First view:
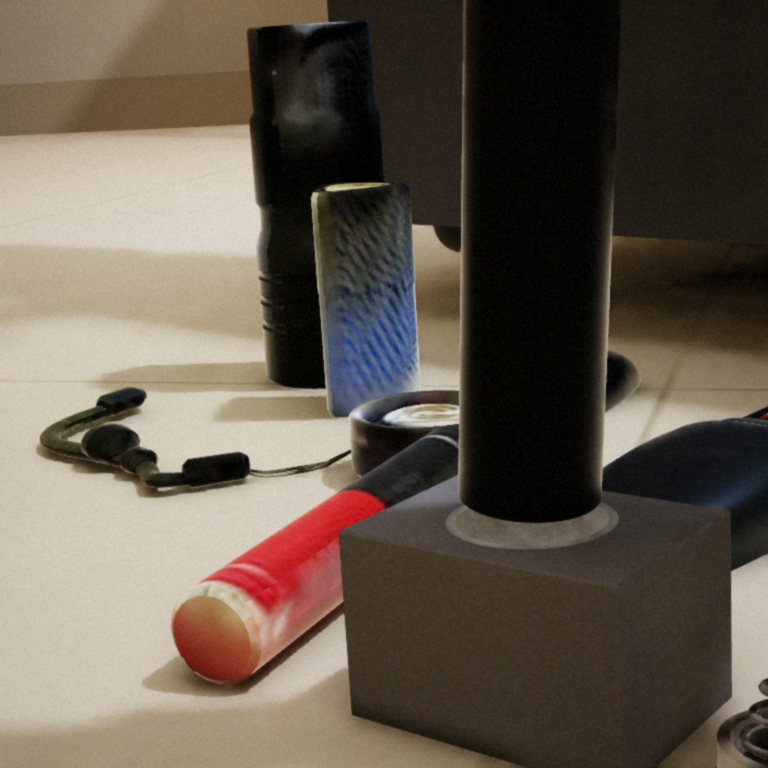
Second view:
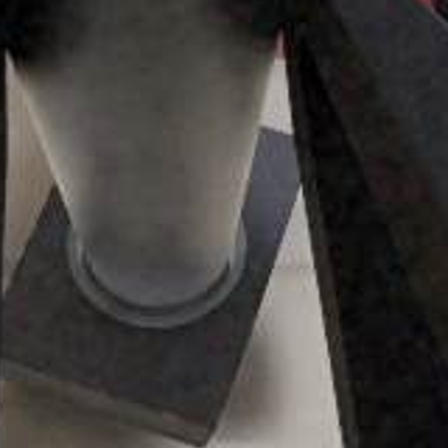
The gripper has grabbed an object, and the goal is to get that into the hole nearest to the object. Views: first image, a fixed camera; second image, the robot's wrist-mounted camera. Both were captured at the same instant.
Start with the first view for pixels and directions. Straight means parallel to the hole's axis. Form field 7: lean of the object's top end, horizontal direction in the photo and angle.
Right, 3.5°
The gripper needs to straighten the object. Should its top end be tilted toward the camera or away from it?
away
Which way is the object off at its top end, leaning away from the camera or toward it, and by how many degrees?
Toward the camera, 2.6°
